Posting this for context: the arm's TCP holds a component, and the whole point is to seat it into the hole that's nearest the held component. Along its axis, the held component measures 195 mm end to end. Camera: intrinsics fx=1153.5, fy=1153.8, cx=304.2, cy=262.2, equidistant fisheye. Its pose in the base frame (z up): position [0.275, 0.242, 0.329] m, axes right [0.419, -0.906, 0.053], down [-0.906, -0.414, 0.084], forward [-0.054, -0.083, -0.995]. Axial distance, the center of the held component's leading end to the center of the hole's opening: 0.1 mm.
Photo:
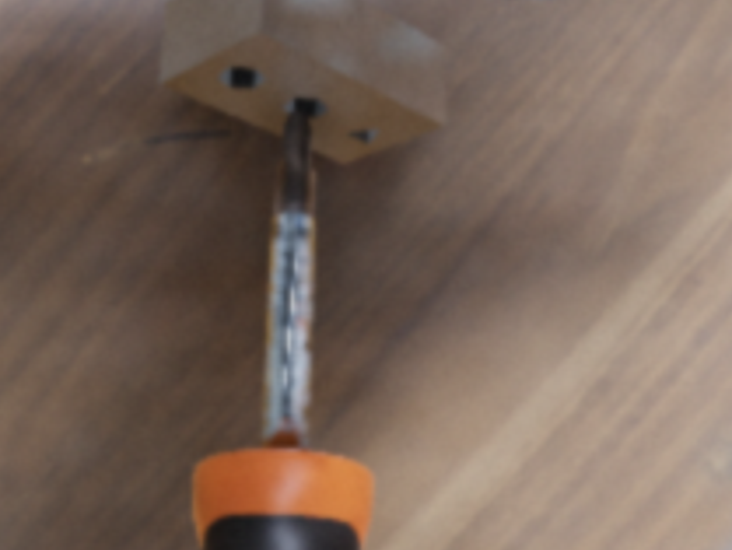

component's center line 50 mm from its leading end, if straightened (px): [290, 351]
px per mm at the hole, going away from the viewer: 2.2
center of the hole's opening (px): [306, 108]

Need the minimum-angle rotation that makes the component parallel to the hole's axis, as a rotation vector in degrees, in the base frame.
[2, -4, 0]
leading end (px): [298, 112]

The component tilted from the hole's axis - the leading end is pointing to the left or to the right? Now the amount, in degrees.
0°

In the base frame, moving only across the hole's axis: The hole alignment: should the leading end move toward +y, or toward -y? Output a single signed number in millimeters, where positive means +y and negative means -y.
-1.1
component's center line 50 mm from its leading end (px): [289, 346]
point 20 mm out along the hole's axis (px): [303, 199]

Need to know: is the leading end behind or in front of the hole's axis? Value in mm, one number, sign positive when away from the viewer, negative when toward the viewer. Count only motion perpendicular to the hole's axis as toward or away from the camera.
+1.7

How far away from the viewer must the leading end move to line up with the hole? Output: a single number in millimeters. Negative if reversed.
-1.7

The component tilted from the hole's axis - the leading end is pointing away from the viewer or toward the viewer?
away

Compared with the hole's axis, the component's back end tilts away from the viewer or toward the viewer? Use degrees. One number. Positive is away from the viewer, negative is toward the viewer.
-4
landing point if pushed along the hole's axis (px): [298, 111]

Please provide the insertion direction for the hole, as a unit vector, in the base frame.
[0.85, 0.34, -0.41]
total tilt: 4°
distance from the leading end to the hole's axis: 2.3 mm
